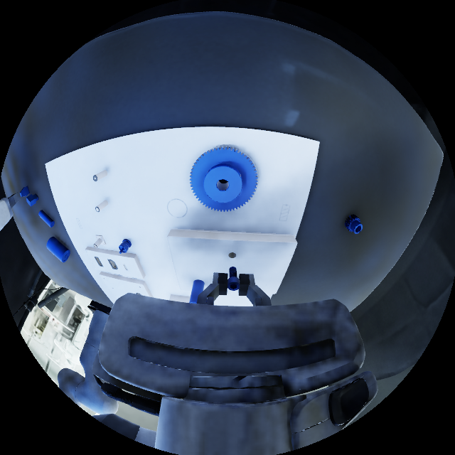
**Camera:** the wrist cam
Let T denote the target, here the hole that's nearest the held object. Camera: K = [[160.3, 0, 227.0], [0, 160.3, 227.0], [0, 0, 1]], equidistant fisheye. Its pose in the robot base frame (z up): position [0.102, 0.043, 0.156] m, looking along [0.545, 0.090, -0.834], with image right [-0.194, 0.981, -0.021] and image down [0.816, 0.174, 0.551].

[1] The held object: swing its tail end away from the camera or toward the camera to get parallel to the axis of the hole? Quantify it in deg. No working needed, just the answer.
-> Away, 10°

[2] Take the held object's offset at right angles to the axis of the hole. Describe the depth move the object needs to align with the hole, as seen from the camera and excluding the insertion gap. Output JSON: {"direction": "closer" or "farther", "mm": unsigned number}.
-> {"direction": "closer", "mm": 7}

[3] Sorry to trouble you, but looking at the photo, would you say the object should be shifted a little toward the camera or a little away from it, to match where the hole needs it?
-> toward

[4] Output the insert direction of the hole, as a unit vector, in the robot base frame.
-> [0.00, 0.00, -1.00]

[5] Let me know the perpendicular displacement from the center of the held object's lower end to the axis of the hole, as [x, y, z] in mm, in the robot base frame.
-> [-6.9, -2.0, 0.0]

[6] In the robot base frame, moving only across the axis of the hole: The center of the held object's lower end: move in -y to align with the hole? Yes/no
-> Yes

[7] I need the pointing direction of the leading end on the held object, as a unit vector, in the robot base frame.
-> [0.17, 0.03, -0.99]
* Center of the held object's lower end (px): [232, 269]
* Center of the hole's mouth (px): [232, 255]
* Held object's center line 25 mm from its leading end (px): [233, 284]
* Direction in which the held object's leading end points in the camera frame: [0.01, -0.40, 0.92]
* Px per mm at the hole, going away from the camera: 0.6
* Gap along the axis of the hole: 15 mm
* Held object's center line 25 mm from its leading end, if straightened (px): [232, 287]
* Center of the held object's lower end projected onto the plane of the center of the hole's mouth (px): [232, 259]
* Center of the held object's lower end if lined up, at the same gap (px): [232, 264]
